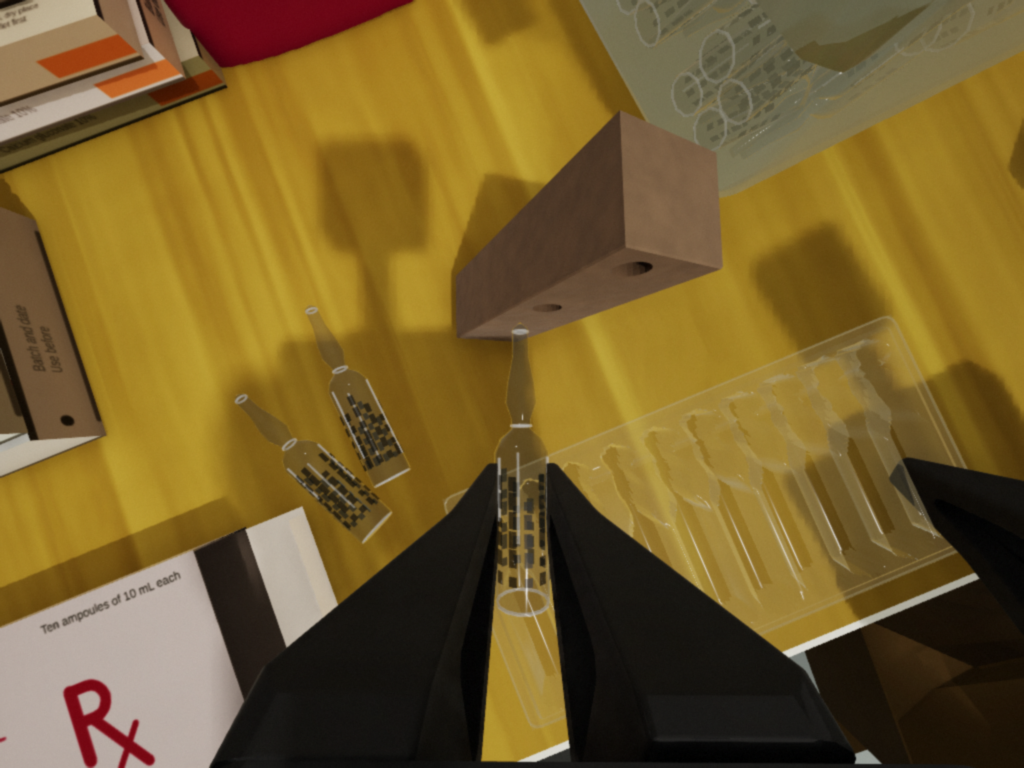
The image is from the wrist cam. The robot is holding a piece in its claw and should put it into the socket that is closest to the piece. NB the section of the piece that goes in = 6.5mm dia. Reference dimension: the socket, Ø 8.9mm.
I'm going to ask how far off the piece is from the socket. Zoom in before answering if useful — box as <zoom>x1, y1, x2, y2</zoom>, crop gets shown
<zoom>430, 250, 590, 410</zoom>
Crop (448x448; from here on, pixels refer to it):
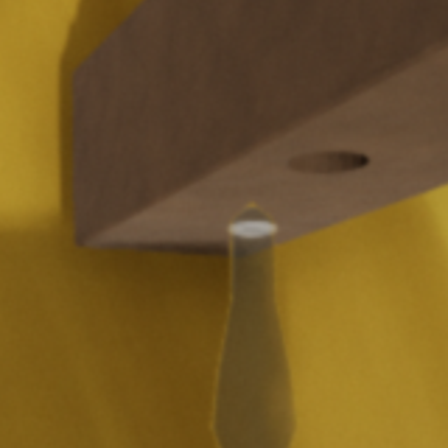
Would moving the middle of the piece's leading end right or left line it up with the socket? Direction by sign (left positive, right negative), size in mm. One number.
-8.2
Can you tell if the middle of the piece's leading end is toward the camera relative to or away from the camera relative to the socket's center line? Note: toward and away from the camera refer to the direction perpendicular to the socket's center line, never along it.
Away
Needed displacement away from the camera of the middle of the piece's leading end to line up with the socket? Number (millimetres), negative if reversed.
-4.6
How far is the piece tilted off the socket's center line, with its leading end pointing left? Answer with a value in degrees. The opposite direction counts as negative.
-0.7
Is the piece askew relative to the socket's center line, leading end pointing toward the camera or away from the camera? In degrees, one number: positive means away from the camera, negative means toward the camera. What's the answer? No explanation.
0.7
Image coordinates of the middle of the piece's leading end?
[252, 202]
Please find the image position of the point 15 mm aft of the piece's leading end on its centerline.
[253, 336]
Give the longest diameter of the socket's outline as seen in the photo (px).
83 px
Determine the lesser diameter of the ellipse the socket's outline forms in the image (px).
21 px
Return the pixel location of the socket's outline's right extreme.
[369, 161]
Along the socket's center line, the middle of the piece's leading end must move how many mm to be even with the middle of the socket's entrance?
2.9 mm
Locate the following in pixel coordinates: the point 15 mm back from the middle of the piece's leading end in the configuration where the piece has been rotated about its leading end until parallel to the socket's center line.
[255, 336]
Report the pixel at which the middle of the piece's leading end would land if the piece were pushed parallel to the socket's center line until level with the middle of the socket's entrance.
[251, 176]
